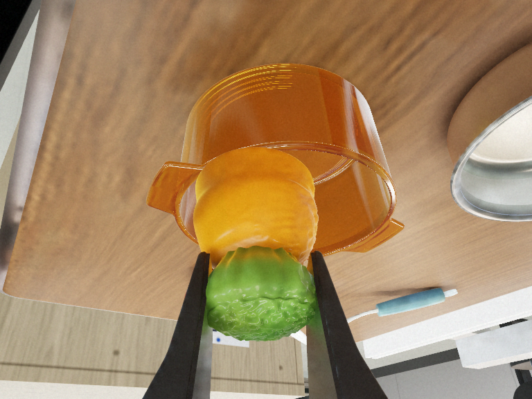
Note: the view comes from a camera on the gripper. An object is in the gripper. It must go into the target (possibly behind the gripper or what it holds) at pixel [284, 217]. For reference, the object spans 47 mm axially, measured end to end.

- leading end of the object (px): (255, 189)
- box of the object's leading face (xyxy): [195, 145, 313, 224]
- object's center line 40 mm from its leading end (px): (257, 305)
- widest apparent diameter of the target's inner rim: 211 px
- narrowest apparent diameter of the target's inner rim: 109 px
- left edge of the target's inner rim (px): (181, 222)
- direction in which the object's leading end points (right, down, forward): [-0.03, -0.75, 0.66]
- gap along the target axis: 4.8 mm
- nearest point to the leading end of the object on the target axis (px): (285, 228)
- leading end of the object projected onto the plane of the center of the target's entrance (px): (255, 177)
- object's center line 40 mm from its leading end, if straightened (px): (258, 313)

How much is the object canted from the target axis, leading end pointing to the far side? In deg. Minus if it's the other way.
8

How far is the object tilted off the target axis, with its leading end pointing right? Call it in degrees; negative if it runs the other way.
0

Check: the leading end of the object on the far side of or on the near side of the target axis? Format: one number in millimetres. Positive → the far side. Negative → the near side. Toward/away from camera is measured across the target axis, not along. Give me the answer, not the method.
-26.8

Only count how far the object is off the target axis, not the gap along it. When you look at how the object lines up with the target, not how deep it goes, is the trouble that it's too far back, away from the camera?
No
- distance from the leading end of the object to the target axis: 28.5 mm
